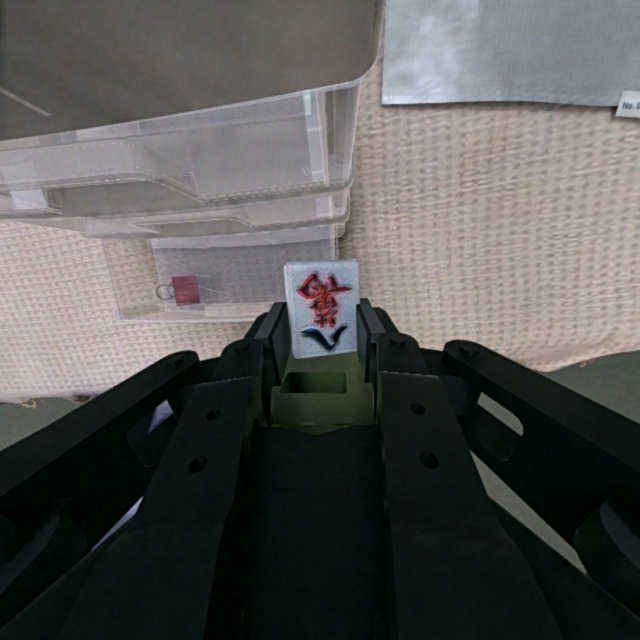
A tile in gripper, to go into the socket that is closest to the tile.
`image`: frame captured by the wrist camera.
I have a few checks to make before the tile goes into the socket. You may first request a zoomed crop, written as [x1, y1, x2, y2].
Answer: [190, 190, 430, 430]
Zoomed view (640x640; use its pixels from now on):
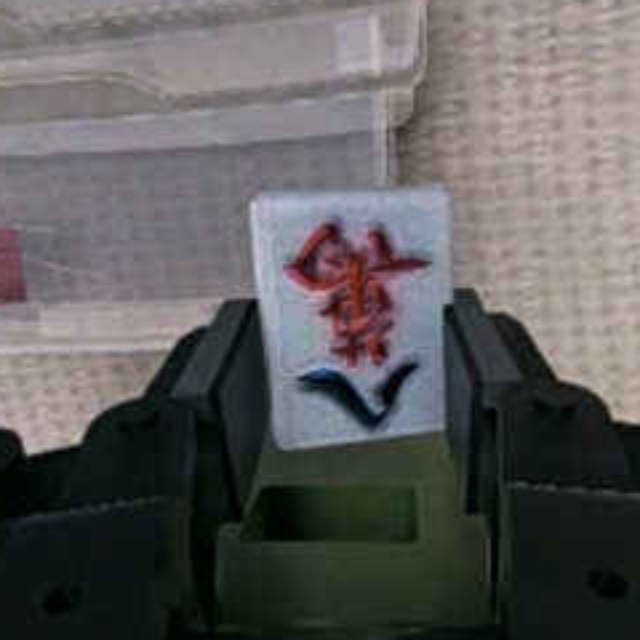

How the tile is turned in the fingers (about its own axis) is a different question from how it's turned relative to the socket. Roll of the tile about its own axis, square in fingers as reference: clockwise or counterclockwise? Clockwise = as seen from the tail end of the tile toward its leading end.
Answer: counterclockwise

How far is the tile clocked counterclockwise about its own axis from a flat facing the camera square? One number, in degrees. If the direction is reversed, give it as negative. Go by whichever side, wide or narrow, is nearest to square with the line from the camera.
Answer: +12

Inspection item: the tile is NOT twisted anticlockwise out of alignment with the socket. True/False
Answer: False

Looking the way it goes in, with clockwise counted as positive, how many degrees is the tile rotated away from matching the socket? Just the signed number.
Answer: -17

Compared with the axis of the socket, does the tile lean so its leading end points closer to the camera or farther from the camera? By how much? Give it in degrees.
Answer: 1° closer

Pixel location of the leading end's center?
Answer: (356, 423)

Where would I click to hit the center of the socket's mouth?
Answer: (332, 511)

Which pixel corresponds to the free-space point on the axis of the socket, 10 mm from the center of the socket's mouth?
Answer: (330, 463)

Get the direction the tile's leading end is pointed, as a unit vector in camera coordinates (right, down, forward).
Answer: [0.05, 0.98, 0.20]

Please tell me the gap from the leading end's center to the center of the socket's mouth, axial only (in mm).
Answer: 17.8

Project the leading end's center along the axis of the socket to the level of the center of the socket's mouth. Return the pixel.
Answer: (360, 510)

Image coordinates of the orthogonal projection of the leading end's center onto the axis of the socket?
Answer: (328, 425)

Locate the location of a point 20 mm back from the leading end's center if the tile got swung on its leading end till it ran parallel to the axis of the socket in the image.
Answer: (352, 319)
